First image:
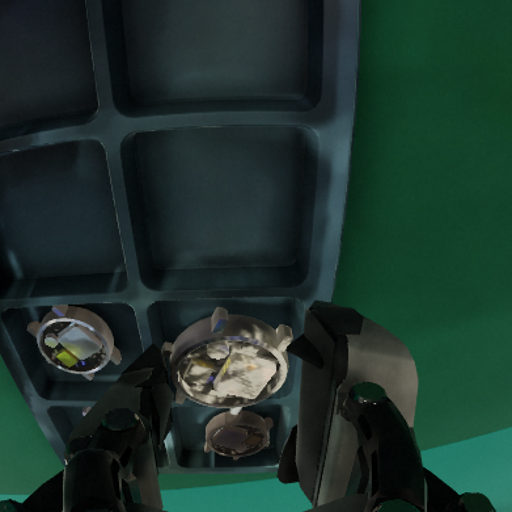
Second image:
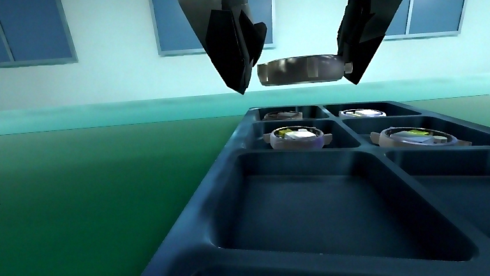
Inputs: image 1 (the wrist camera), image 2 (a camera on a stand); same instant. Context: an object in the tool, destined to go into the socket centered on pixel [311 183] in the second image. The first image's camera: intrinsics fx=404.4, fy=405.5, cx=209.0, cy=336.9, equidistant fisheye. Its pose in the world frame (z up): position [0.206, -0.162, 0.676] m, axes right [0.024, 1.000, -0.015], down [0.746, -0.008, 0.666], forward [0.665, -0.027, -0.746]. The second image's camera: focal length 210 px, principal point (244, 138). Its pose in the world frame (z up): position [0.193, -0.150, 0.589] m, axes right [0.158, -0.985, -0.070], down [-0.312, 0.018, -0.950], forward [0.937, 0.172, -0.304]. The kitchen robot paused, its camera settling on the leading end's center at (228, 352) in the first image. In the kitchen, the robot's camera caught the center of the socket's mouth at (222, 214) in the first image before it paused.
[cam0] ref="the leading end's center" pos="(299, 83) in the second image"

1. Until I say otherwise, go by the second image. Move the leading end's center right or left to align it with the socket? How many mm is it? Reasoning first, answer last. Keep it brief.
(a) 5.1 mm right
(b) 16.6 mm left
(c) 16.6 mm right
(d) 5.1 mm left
Leading end at (299, 83), socket at (311, 183)
Gap along the axis ≈ 33.3 mm
Pushed straight in, it lands at (299, 150)
Its miss has a component of 12.1 px left
Scale that way ≈ 2.36 px/mm
Offset = 12.1 / 2.36 = 5.1 mm
=> a

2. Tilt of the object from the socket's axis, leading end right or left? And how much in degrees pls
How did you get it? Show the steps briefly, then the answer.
Leading end at (299, 83)
10 mm back along its center line: (299, 61)
If it were straight, that would be at (300, 61)
The difference has a component of 0.5 px left
At about 2.28 px/mm, that's 0.5 / 2.28 = 0.2 mm
Its rear end leans asin(0.2 / 10) = 1° that way, so its leading end points right
=> 1 degree right

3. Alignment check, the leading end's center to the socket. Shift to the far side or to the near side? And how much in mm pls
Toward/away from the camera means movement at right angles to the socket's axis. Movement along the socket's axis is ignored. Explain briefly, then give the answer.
The second image: leading end at (299, 83), socket at (311, 183)
The first image: leading end at (228, 352), socket at (222, 214)
Let g be the gap along the axis, d the offset away from the second image's camera, and s the offset to the right in the second image
s ≈ -5.1 mm
In the second image it looks 45.0 mm out along the axis: 0.87 g + 0.5 d + 0.02 s = 45.0
In the first image it looks 43.7 mm out along the axis: 0.41 g + 0.9 d - 0.12 s = 43.7
Solving: g = 33.0 mm, d = 32.9 mm
=> 32.9 mm to the near side

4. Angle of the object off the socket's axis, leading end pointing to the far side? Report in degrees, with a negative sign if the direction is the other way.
-4
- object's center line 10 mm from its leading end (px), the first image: (229, 377)
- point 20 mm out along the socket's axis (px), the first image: (222, 242)
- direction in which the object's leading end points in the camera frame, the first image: [0.00, -0.72, 0.69]
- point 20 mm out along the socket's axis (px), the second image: (312, 131)
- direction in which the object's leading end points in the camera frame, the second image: [0.07, 0.97, 0.23]
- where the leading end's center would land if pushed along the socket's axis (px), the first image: (226, 292)

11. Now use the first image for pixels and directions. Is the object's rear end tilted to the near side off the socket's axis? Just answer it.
no

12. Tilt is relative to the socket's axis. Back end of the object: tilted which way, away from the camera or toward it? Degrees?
Away from the camera, 5°
